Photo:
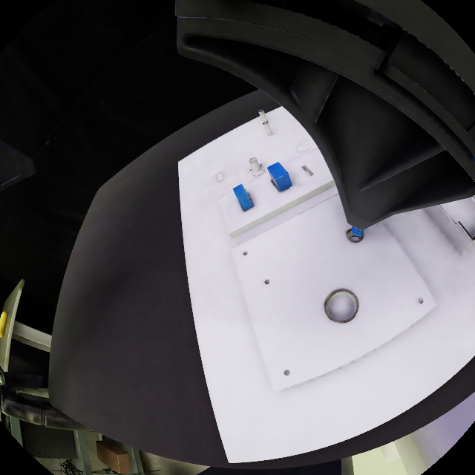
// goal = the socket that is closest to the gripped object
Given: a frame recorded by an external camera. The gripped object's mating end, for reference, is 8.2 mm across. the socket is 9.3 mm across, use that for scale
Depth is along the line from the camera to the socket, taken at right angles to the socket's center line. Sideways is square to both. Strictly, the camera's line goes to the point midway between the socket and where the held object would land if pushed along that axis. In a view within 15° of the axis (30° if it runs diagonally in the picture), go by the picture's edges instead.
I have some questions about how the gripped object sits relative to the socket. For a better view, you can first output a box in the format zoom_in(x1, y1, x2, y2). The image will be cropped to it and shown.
zoom_in(310, 190, 410, 290)
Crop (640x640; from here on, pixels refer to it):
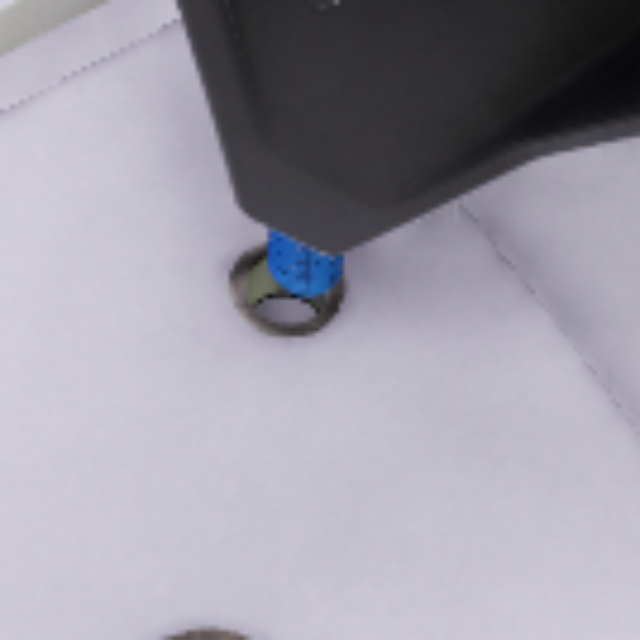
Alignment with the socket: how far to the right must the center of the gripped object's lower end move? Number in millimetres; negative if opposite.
-2
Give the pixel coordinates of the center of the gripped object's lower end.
(304, 265)
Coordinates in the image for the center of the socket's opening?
(287, 286)
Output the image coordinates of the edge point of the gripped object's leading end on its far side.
(307, 232)
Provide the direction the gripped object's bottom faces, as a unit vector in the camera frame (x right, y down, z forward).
[0.43, 0.52, 0.74]
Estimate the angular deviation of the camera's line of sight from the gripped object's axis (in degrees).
33.3 deg
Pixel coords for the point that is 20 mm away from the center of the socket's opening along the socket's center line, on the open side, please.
(295, 174)
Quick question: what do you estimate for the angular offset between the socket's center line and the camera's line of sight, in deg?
32.1 deg
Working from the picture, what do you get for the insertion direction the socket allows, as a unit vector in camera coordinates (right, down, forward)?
[0.42, 0.52, 0.75]
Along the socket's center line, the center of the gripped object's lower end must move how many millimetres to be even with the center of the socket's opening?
4 mm
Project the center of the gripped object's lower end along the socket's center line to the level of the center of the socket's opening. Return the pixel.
(302, 283)
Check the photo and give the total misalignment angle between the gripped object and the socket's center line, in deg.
0.9 deg
